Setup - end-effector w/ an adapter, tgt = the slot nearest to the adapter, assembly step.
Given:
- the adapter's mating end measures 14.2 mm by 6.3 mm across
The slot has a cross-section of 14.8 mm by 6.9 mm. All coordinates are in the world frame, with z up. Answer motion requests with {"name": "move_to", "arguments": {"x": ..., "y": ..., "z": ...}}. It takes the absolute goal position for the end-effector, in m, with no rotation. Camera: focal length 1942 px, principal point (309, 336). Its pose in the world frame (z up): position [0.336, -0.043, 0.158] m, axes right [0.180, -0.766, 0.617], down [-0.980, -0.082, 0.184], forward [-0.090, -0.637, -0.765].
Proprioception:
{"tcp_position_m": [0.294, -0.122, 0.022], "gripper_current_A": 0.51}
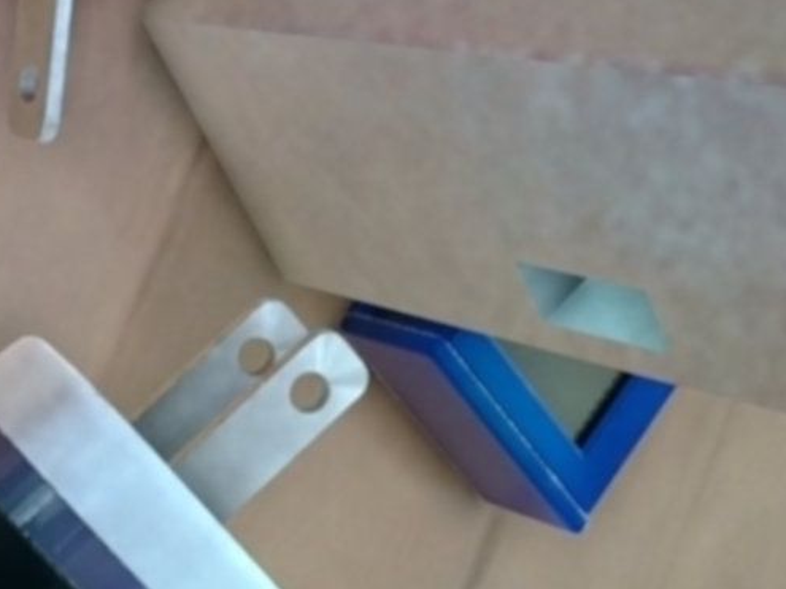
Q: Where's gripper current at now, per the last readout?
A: 0.51 A
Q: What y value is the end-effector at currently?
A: -0.122
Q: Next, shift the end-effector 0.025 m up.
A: {"name": "move_to", "arguments": {"x": 0.294, "y": -0.122, "z": 0.047}}
